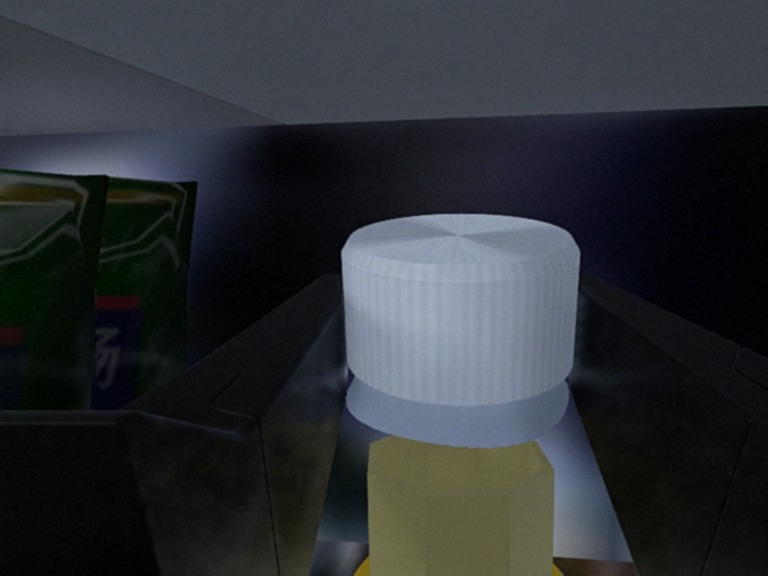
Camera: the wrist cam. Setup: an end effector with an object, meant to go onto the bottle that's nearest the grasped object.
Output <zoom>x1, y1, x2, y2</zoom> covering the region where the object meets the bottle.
<zoom>290, 166, 700, 576</zoom>
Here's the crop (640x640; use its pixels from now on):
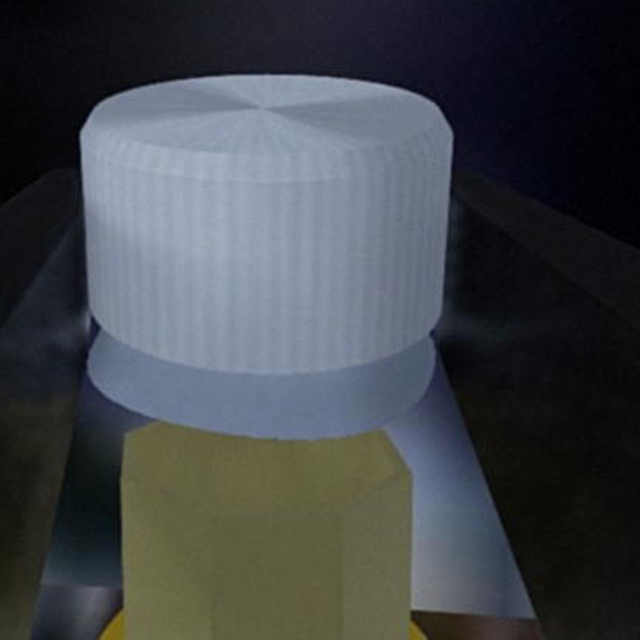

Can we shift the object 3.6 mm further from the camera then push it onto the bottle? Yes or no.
No. That move goes the wrong way. Tilt the object's top 10° further from the camera, pivoting on its bottom. Move the object 3.6 mm nearer to the camera. Then guide it straight on.
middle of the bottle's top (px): [261, 452]
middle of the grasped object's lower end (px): [261, 346]
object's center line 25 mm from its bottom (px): [262, 121]
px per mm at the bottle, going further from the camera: 3.7
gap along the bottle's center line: 10.4 mm
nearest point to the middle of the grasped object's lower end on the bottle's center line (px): [260, 356]
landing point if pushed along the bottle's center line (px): [261, 439]
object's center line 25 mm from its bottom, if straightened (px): [260, 115]
